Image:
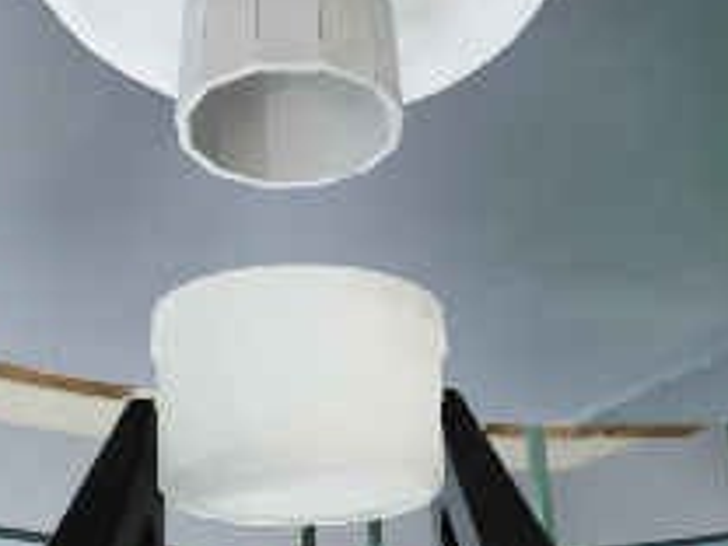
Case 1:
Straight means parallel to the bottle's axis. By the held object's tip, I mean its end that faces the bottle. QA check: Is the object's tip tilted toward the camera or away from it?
The tip is tilted 2.5° away from the camera.
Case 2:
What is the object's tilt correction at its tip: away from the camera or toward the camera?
The tip needs 2.5° toward the camera.
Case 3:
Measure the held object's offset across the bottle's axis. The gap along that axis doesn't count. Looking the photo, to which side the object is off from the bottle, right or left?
Right
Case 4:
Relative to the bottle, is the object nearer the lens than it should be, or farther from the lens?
Farther
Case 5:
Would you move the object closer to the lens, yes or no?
Yes
